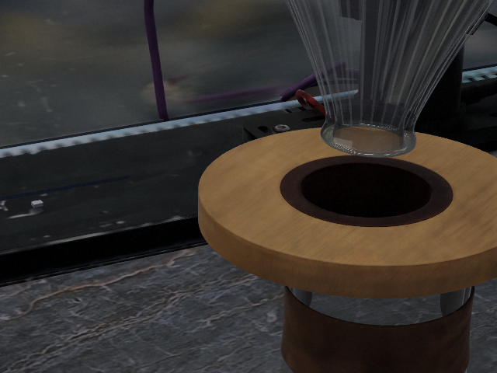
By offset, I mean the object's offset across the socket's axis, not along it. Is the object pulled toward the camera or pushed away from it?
pulled

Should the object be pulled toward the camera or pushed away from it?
pushed

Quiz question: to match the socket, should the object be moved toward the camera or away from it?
Away from it

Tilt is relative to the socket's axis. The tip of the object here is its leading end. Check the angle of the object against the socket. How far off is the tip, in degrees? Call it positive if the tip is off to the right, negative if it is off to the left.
-3°

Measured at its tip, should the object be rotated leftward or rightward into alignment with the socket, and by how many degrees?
Rightward, 3°

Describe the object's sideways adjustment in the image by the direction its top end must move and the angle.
Left, 3°

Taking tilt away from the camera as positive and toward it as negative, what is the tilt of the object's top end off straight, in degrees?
+2°

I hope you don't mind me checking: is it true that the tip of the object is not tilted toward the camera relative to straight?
No

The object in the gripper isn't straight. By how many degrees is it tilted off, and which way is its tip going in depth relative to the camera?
2°, tip toward the camera
